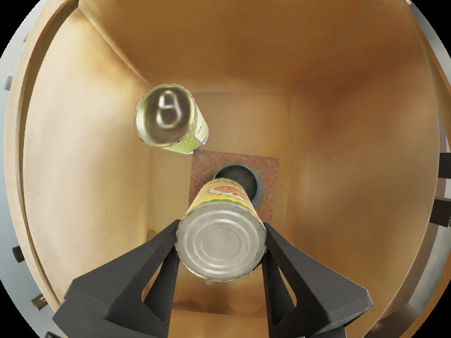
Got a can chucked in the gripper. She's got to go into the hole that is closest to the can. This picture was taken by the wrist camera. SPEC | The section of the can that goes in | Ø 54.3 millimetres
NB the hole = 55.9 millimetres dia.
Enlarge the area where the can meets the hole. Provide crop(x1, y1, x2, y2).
crop(140, 150, 280, 290)
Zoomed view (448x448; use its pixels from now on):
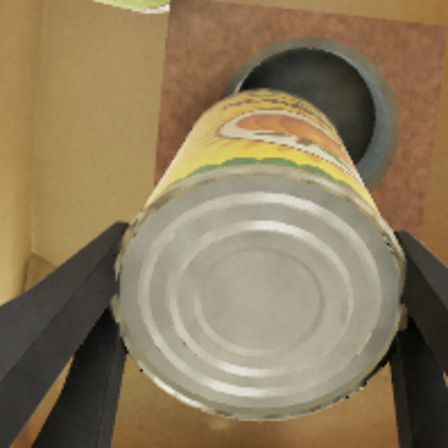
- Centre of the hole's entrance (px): (308, 129)
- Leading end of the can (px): (263, 169)
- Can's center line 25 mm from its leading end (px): (263, 195)
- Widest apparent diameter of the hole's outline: 165 px
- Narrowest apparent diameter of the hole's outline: 160 px
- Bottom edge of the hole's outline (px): (307, 209)
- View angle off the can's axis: 17°
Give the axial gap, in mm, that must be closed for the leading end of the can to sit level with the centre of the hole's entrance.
Can't tell exactly from nearly end-on: about 0 to 14 mm. A side view would help.
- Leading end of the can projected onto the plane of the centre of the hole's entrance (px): (264, 165)
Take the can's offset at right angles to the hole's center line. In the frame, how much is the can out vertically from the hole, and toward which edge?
12.3 mm, toward the bottom edge
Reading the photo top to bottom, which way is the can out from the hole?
Toward the bottom
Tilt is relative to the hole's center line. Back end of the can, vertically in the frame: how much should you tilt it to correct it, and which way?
4°, up
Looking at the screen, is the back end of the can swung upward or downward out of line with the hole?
downward
